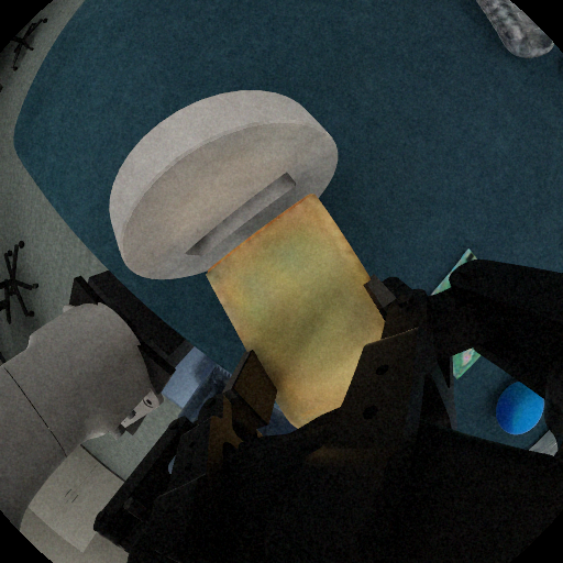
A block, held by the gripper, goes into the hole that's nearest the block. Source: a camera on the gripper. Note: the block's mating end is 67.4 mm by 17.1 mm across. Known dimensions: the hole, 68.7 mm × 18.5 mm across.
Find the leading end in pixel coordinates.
(259, 233)
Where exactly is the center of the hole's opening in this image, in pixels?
(238, 218)
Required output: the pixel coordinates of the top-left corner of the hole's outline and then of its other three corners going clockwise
(183, 254), (286, 171), (297, 184), (203, 256)
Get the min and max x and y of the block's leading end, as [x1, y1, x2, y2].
[204, 190, 316, 268]
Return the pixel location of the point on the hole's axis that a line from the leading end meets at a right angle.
(250, 238)
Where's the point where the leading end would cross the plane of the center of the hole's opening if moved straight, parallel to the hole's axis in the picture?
(247, 212)
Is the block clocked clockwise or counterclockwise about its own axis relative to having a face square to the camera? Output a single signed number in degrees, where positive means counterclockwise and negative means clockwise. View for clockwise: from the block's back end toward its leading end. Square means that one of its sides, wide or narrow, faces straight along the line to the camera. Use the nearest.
14
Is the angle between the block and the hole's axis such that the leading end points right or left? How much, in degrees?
Left, 1°
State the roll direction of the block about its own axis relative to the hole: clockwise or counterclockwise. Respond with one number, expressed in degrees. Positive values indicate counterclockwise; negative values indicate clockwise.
-1
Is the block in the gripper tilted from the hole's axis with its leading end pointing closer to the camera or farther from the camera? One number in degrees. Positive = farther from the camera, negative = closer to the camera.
-1
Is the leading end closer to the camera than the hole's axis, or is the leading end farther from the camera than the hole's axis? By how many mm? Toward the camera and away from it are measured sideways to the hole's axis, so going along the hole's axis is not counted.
Closer, 0.4 mm
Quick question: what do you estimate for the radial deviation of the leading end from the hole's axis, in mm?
5.3 mm
